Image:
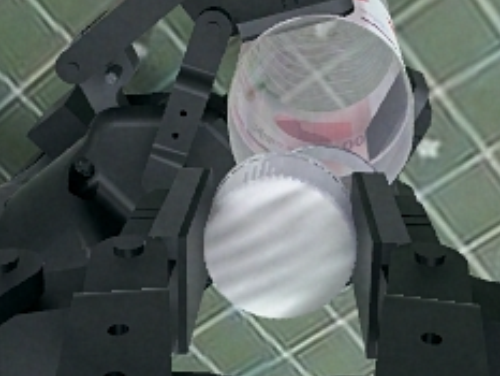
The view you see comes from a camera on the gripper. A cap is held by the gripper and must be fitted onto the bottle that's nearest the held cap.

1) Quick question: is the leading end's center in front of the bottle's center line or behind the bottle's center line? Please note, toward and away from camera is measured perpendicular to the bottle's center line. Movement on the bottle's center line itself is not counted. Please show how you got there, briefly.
Leading end at (281, 218), bottle at (321, 204)
Gap along the axis ≈ 22.6 mm
Pushed straight on, it lands at (285, 165)
Its miss has a component of 37.6 px toward the viewer
Scale that way ≈ 3.38 px/mm
Offset = 37.6 / 3.38 = 11.1 mm
Answer: in front
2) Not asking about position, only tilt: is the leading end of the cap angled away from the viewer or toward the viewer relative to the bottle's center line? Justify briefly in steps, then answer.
Leading end at (281, 218)
10 mm back along its center line: (280, 237)
If it were straight, that would be at (279, 246)
The difference has a component of 8.0 px toward the viewer
At about 3.96 px/mm, that's 8.0 / 3.96 = 2.0 mm
Its rear end leans asin(2.0 / 10) = 12° that way, so its leading end points away from the viewer
Answer: away
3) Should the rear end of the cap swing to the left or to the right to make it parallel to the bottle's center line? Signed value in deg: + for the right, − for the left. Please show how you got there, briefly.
Leading end at (281, 218)
10 mm back along its center line: (280, 237)
If it were straight, that would be at (279, 246)
The difference has a component of 0.8 px to the right
At about 4.81 px/mm, that's 0.8 / 4.81 = 0.2 mm
Its rear end leans asin(0.2 / 10) = 1° that way, so its leading end points to the left
Answer: -1
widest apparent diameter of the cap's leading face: 142 px
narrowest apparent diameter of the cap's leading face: 132 px
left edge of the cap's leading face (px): (210, 216)
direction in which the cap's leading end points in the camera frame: [0.03, -0.20, 0.98]
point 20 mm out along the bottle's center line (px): (321, 253)
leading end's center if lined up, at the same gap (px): (321, 260)
